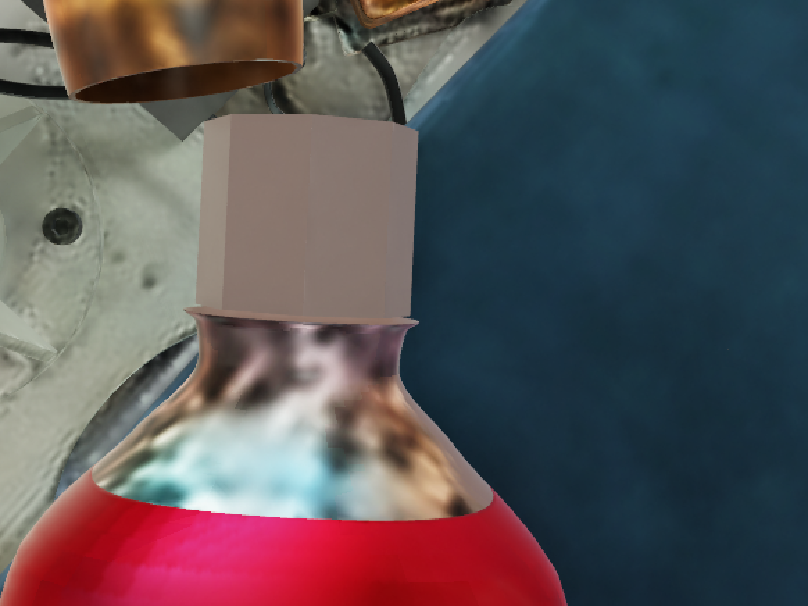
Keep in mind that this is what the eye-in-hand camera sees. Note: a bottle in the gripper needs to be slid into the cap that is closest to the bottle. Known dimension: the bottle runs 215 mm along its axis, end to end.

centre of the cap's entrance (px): (186, 83)
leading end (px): (311, 125)
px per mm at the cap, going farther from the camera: 1.2
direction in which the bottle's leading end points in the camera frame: [0.05, -1.00, 0.02]
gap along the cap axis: 7.0 mm
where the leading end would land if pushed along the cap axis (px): (303, 65)

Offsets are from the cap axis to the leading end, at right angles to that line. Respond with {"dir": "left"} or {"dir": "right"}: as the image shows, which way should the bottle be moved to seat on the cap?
{"dir": "left"}

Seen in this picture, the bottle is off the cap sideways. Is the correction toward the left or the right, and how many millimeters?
Toward the left, 13.8 mm

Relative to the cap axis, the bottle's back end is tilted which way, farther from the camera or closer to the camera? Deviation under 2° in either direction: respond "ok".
ok

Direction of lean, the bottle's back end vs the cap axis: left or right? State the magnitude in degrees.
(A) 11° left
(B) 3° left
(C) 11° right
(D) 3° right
A

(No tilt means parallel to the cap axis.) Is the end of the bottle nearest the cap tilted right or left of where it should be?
right
